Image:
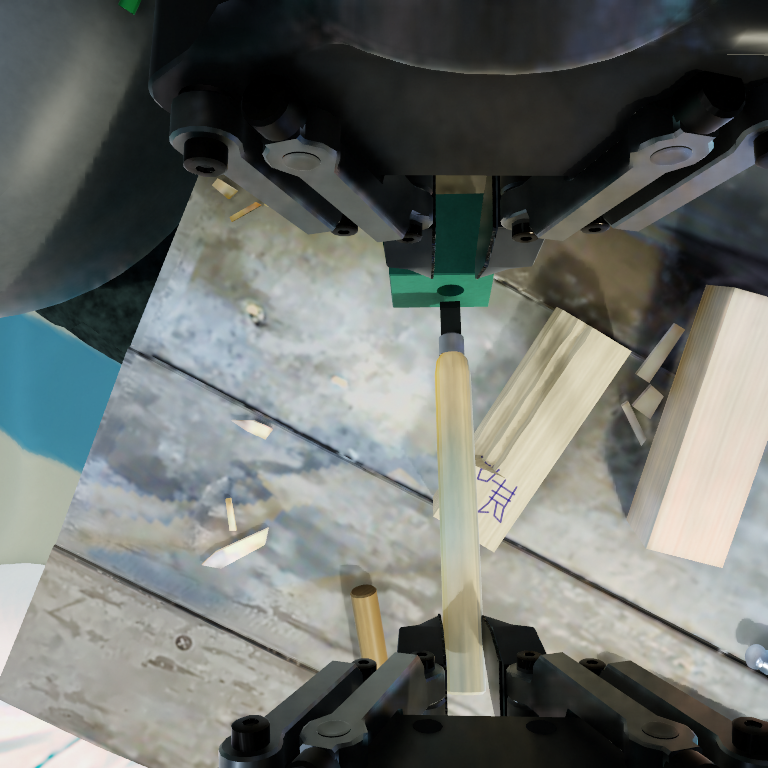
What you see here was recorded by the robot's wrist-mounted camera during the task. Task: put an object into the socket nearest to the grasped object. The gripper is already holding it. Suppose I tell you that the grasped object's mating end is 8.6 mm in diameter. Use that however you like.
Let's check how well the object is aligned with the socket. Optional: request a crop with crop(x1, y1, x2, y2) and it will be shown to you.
crop(390, 260, 510, 380)
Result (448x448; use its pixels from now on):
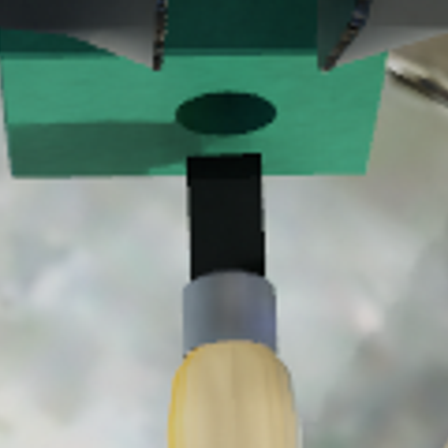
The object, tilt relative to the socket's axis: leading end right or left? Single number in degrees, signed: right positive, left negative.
-1
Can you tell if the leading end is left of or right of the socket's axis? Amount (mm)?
0.3 mm left
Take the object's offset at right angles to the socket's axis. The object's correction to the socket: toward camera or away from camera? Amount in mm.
Toward camera, 4.7 mm.
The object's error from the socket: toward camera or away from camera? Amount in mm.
Away from camera, 4.7 mm.
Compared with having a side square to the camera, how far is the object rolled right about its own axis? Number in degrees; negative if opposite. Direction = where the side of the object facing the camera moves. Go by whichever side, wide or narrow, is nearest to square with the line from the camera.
0
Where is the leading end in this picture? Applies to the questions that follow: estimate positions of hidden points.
(223, 152)
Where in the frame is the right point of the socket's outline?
(277, 112)
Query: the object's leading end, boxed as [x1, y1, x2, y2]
[186, 149, 261, 155]
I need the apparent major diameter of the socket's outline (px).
102
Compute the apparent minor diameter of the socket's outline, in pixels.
45
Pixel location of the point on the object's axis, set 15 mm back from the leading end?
(229, 302)
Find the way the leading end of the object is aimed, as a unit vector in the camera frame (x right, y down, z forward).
[-0.01, -0.95, 0.31]
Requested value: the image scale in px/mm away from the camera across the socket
4.8
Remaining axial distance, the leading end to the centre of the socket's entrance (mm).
1.7 mm
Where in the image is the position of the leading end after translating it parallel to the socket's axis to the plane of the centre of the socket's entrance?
(223, 136)
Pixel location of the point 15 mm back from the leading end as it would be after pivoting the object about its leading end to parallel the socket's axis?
(226, 301)
